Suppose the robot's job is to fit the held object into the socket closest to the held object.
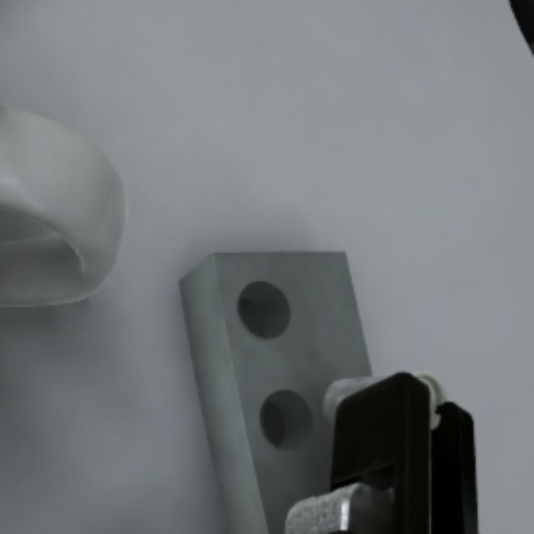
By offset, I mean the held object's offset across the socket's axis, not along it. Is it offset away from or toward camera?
Toward
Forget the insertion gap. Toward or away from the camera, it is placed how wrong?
Too much toward the camera
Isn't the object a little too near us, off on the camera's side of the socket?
Yes
